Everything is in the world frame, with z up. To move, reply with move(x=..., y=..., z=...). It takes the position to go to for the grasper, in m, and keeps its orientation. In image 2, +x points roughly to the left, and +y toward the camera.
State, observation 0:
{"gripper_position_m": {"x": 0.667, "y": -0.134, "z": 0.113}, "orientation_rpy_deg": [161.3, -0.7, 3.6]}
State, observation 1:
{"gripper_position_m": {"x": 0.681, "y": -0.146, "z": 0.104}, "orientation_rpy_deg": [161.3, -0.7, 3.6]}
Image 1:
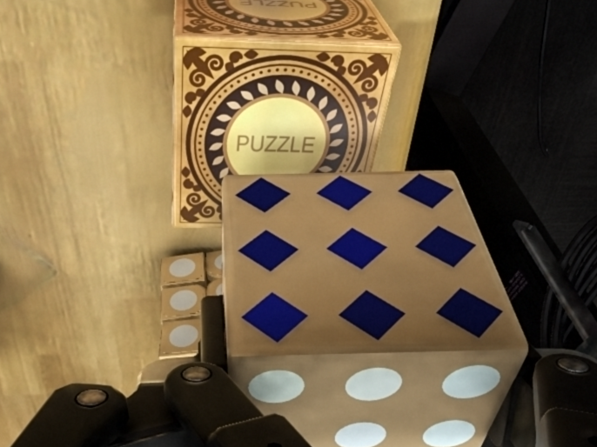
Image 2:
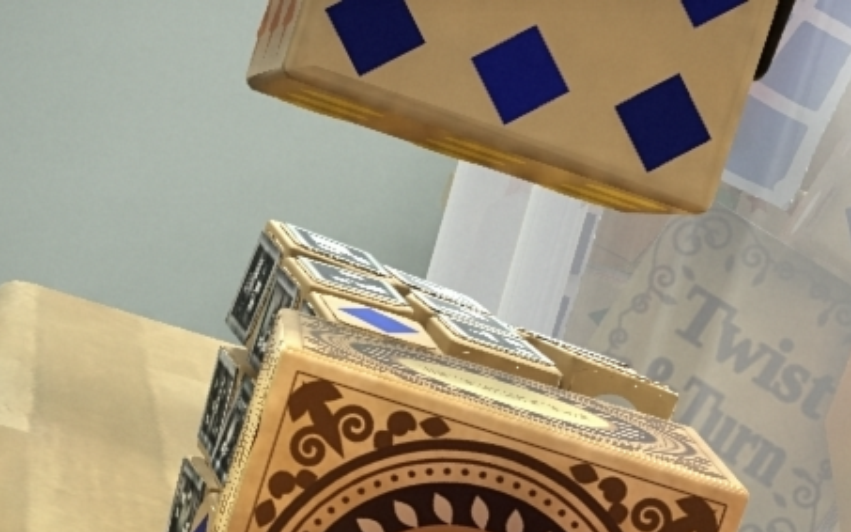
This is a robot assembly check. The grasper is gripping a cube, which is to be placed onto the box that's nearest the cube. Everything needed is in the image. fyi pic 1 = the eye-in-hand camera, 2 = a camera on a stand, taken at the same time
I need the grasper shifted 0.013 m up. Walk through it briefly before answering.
Now at {"x": 0.681, "y": -0.146, "z": 0.104}
Move by {"x": 0.000, "y": 0.000, "z": 0.013}
x: 0.681 + 0.000 = 0.681
y: -0.146 + 0.000 = -0.146
z: 0.104 + 0.013 = 0.117
Answer: move(x=0.681, y=-0.146, z=0.117)

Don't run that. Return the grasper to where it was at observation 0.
move(x=0.667, y=-0.134, z=0.113)

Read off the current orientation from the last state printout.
[161.3, -0.7, 3.6]
